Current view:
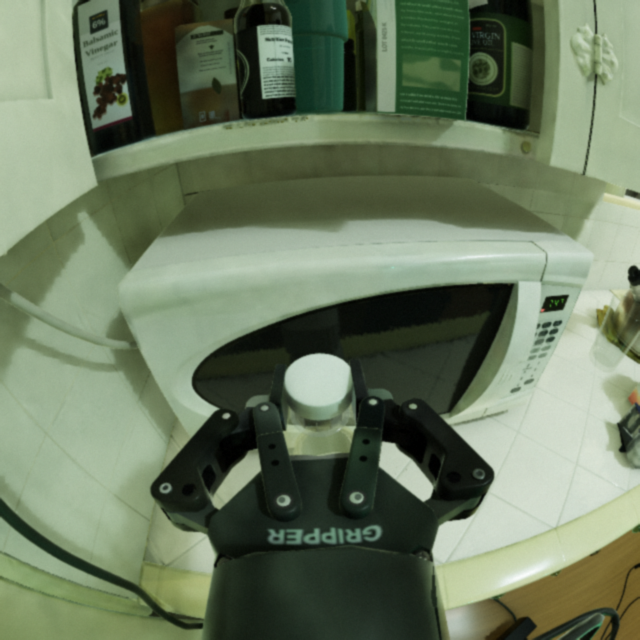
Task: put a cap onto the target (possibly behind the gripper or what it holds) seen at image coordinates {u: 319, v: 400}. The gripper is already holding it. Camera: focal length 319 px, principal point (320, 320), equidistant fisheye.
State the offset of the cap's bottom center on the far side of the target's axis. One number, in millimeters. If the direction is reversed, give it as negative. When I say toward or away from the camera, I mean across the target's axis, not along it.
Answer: -4.8
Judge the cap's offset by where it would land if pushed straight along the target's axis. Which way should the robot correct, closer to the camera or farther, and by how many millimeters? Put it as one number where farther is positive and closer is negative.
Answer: +4.8 mm
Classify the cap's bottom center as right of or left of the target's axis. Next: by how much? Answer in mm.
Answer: right, 0.7 mm
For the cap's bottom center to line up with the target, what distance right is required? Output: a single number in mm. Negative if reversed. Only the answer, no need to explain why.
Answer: -0.7
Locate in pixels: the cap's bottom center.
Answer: (319, 392)
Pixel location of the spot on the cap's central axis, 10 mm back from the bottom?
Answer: (318, 381)
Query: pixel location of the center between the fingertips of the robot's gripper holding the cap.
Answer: (318, 373)
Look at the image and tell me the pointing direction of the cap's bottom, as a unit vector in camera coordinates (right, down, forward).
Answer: [0.04, 0.79, 0.62]
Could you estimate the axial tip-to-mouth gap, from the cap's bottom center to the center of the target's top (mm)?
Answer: 14.2 mm
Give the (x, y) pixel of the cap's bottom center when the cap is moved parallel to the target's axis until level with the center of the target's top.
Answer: (320, 406)
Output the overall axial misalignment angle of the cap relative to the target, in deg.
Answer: 1 degree
